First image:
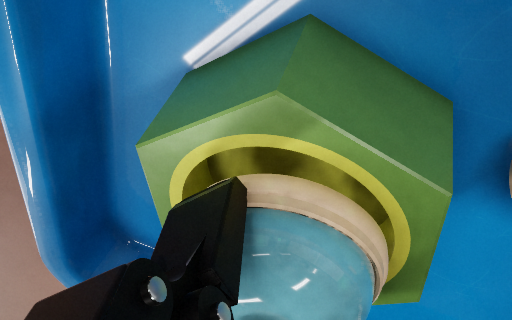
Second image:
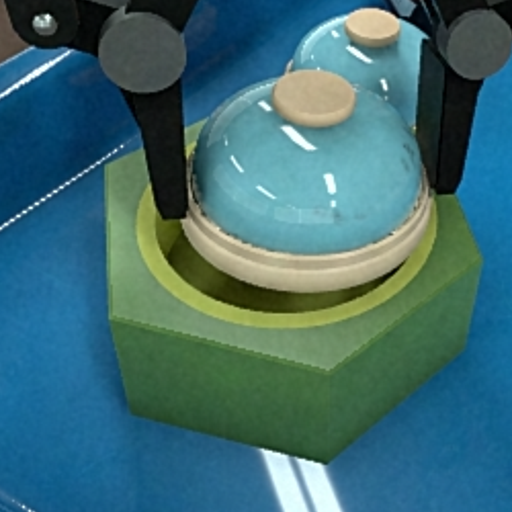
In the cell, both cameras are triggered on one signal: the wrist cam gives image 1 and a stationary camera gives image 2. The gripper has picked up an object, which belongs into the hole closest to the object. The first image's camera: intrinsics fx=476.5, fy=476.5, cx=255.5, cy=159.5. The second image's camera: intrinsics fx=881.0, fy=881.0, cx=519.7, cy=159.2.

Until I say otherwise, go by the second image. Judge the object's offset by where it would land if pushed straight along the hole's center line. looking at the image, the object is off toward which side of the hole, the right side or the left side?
the right side

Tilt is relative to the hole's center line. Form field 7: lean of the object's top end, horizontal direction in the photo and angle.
Right, 2°

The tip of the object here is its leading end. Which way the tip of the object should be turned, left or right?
It should be turned to the right.

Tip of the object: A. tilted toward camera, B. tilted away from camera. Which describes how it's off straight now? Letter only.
A

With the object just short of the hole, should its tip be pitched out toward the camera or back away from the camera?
Back away from the camera
